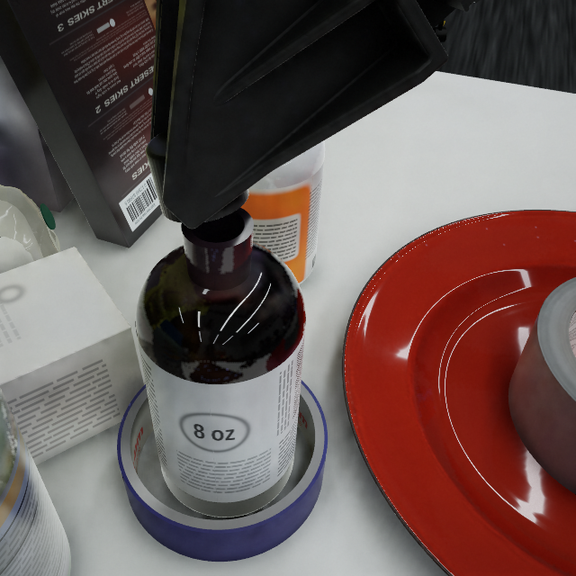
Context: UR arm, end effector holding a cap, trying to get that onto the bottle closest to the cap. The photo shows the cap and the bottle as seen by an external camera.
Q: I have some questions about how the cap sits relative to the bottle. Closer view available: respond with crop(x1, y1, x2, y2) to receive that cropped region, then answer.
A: crop(120, 120, 280, 280)
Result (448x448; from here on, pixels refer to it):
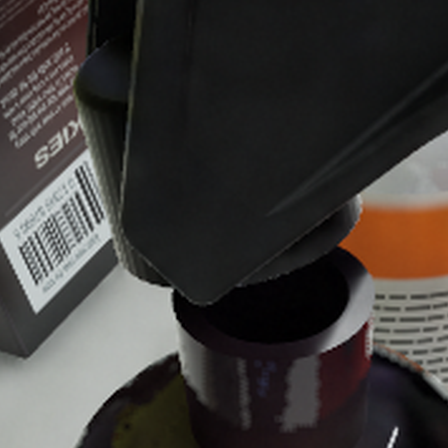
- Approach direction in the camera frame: [-0.03, 0.71, 0.70]
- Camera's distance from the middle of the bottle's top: 20.4 cm
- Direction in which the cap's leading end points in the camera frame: [0.15, 0.81, 0.57]
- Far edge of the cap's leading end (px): [241, 174]
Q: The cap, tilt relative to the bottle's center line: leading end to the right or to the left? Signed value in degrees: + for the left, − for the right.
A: -10
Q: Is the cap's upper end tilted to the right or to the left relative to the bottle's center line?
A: Left
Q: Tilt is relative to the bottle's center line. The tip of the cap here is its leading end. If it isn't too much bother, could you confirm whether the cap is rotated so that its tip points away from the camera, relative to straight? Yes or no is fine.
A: No
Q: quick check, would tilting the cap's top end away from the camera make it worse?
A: yes
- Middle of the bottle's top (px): [274, 293]
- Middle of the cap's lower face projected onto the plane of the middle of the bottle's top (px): [243, 277]
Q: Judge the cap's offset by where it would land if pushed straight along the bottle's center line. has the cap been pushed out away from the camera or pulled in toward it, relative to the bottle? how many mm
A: pushed out away from the camera, 3.0 mm
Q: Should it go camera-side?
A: Yes.
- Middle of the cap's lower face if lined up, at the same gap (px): [271, 244]
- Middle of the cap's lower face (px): [240, 228]
